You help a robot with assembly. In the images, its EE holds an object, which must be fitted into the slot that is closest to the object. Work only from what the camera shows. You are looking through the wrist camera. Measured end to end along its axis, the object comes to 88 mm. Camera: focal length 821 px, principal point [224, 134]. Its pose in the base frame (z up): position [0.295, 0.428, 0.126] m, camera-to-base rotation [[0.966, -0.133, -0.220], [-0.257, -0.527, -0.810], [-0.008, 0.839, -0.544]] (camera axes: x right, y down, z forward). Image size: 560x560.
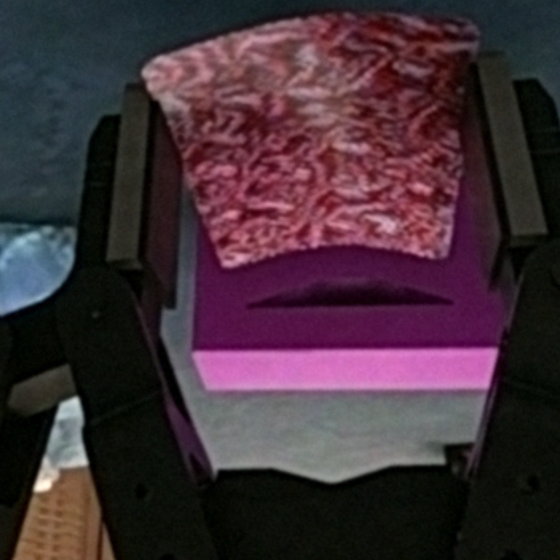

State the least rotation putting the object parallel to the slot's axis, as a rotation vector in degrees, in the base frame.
[0, 0, -4]

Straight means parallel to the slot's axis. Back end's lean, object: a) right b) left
b

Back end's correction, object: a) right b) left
a

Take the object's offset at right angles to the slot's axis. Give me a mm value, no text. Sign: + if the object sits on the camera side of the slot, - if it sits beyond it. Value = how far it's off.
2.6

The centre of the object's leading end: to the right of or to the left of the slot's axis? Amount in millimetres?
Left, 4.1 mm

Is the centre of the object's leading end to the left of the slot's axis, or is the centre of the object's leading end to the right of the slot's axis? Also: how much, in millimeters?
Left, 4.1 mm

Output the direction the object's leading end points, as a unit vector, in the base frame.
[-0.09, -1.00, 0.00]
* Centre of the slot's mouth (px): [347, 291]
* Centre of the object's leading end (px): [333, 254]
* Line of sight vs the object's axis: 24.7°
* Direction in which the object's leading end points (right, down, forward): [0.16, 0.54, 0.82]
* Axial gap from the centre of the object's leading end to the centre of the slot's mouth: 30.9 mm
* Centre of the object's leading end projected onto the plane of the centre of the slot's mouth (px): [332, 299]
